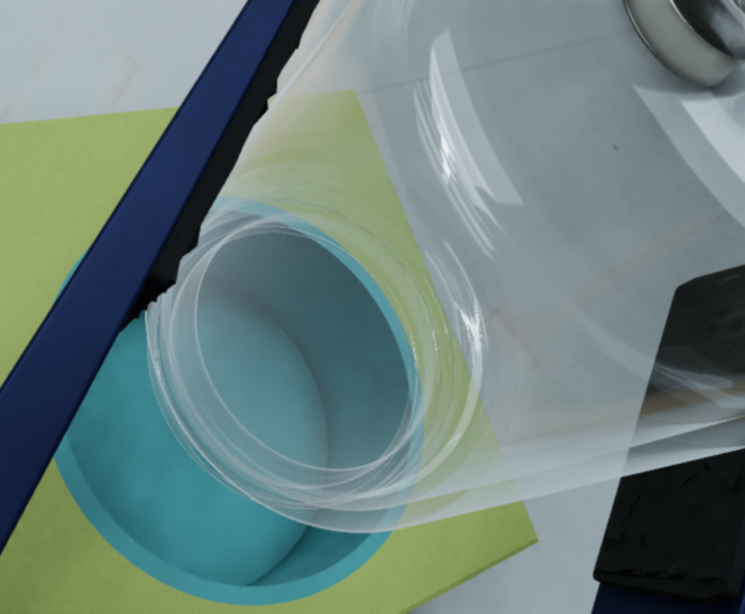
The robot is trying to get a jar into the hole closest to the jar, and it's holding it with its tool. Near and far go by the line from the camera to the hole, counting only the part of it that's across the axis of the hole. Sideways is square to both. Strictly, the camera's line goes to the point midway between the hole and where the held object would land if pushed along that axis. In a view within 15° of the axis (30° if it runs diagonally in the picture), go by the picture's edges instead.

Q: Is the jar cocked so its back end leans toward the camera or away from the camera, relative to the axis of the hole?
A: Toward
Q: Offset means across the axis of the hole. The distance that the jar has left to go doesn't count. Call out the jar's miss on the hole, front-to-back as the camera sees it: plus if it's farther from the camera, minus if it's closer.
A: +9.4 mm
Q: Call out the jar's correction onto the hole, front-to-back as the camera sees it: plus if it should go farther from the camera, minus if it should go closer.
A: -9.4 mm
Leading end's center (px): (292, 357)
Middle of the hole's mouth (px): (252, 386)
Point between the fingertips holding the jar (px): (542, 135)
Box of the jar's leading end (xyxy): [145, 218, 420, 509]
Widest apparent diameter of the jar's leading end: 302 px
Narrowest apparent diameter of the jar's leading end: 262 px
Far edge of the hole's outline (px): (380, 308)
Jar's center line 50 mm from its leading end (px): (426, 269)
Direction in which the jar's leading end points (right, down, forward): [-0.46, 0.32, 0.83]
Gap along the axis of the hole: 0.33 cm
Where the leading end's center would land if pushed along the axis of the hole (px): (285, 362)
